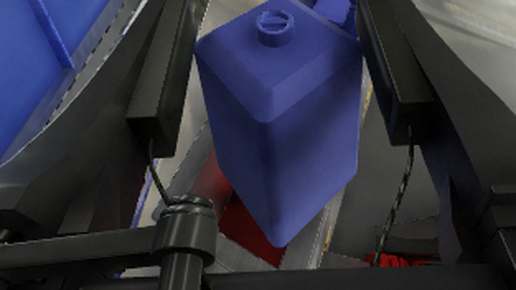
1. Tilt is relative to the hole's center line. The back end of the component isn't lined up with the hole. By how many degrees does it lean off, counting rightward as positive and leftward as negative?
+3°

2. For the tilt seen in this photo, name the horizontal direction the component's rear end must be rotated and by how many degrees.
Left, 3°

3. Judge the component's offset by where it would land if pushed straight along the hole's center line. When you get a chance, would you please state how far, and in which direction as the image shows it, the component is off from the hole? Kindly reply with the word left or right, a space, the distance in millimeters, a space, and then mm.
right 14 mm

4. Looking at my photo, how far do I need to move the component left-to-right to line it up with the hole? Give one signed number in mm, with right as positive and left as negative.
-14 mm

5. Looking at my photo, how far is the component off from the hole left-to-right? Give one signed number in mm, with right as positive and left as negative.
+14 mm

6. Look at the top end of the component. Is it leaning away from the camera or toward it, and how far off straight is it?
Away from the camera, 13 degrees

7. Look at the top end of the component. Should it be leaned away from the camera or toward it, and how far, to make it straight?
Toward the camera, 13 degrees

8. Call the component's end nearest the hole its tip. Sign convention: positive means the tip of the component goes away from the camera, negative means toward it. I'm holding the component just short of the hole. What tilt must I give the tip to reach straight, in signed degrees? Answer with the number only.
13

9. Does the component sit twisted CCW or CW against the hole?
It sits twisted 25° CW.

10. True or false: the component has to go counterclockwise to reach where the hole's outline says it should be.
True.

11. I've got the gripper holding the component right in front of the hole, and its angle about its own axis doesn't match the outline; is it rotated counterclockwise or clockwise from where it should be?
It's rotated 25° clockwise from where it should be.
